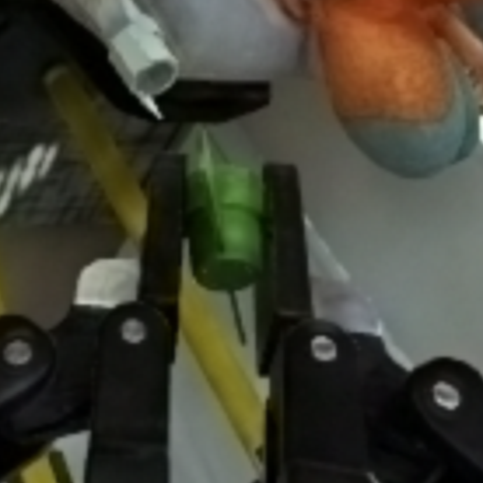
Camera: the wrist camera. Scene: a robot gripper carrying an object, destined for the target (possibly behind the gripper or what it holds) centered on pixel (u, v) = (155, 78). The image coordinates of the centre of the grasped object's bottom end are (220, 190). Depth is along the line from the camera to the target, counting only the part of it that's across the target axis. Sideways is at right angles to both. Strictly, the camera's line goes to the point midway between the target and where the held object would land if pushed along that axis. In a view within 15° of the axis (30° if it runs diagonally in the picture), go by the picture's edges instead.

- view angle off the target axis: 53.5 deg
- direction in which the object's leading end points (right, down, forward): [0.01, -0.75, 0.66]
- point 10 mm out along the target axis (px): (175, 109)
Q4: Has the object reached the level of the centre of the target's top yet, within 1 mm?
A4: no
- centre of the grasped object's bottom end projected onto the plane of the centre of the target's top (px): (155, 90)
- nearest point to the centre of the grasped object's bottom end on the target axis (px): (221, 178)
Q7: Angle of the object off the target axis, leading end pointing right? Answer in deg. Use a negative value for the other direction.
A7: 23.1
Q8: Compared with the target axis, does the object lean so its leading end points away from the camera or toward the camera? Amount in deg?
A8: away, 11.3 deg
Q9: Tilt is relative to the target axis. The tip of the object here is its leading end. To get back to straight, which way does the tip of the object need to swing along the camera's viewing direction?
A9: Toward the camera
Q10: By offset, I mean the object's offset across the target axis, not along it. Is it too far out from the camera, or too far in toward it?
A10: Too far out from the camera, 4 mm.
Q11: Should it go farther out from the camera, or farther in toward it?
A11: Farther in toward the camera, 4 mm.
